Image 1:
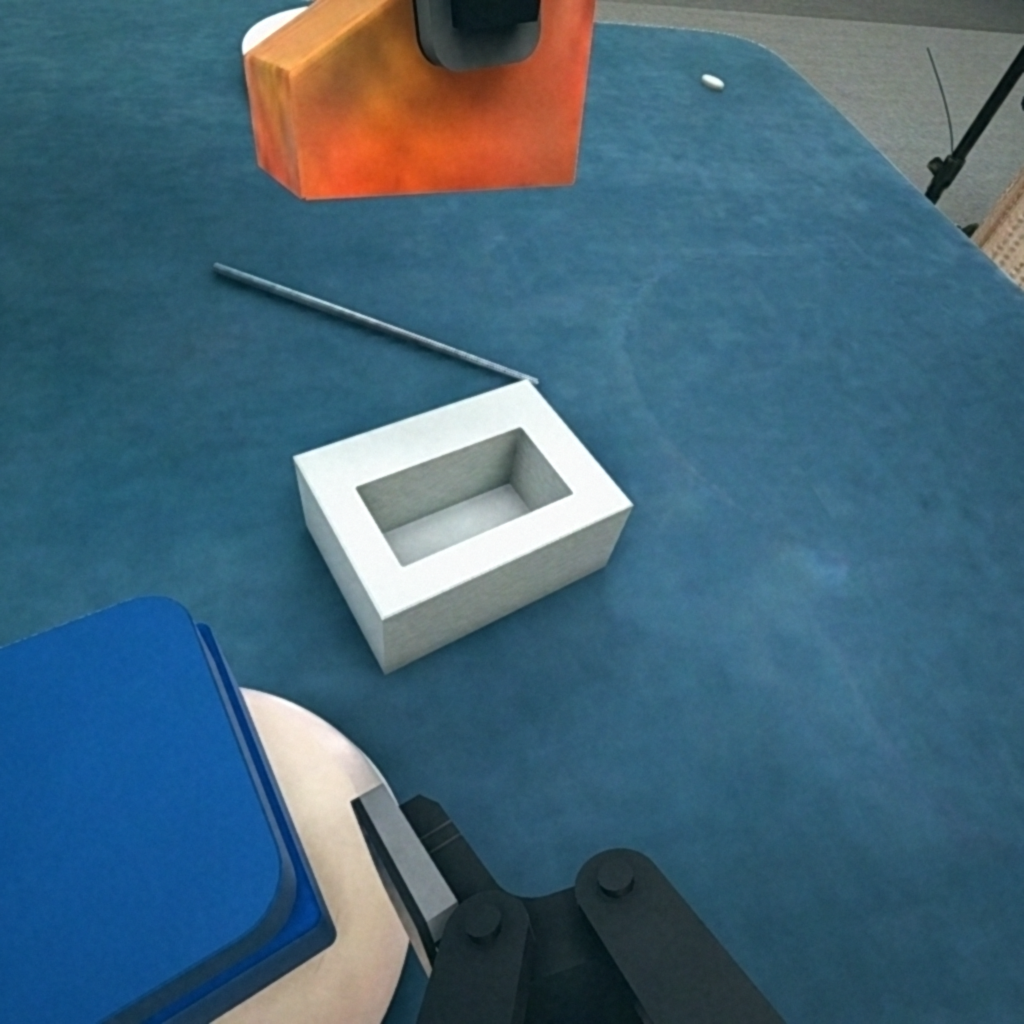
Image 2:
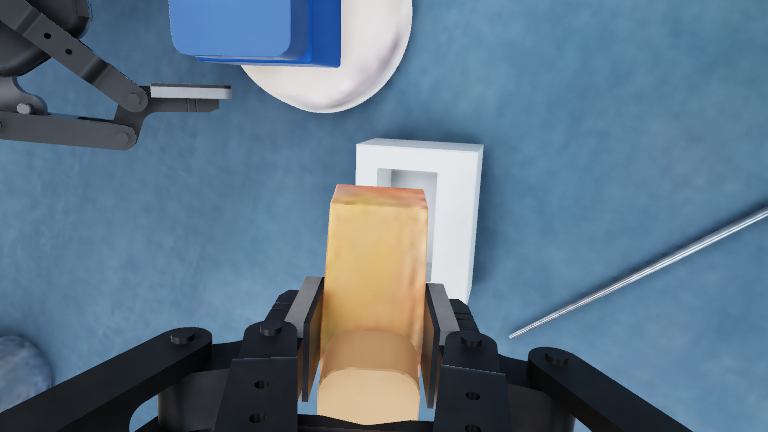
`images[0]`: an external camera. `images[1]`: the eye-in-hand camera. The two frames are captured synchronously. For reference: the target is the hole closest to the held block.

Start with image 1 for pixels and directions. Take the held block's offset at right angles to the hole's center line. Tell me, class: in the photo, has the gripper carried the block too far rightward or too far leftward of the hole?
It has carried it too far leftward.

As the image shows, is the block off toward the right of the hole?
No

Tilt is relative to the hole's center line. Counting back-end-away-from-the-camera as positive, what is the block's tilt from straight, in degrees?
16 degrees

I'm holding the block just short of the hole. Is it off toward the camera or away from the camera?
It's off away from the camera.

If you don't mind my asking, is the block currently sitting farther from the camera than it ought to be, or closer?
farther

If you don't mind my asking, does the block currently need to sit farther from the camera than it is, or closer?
closer

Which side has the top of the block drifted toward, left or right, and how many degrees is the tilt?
Left, 3°
